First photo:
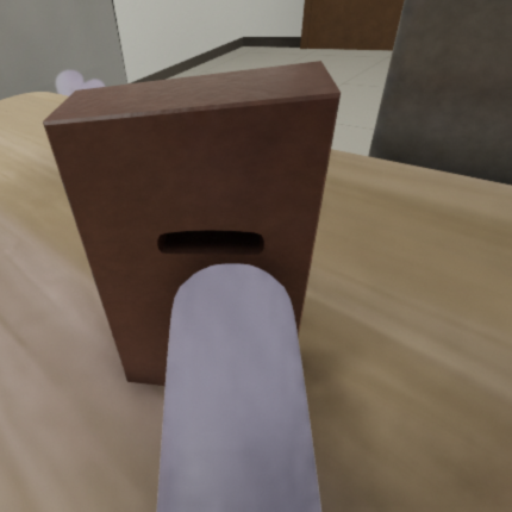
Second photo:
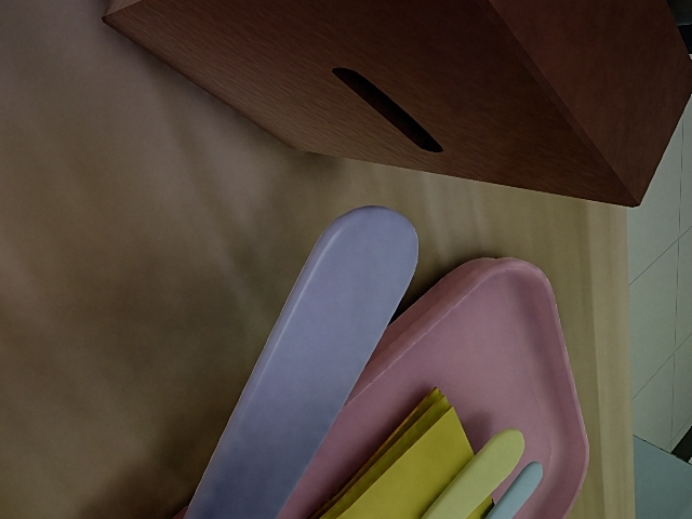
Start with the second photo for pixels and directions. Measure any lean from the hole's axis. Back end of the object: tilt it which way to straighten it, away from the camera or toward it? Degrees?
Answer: Toward the camera, 4.1°

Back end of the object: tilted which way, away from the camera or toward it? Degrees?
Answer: Away from the camera, 4.1°

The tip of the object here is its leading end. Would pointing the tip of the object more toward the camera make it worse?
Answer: Yes

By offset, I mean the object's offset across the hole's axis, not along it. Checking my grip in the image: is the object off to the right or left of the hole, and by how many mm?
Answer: Right, 7.3 mm

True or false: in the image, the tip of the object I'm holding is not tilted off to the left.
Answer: True

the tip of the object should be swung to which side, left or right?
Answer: left

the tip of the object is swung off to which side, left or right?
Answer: right
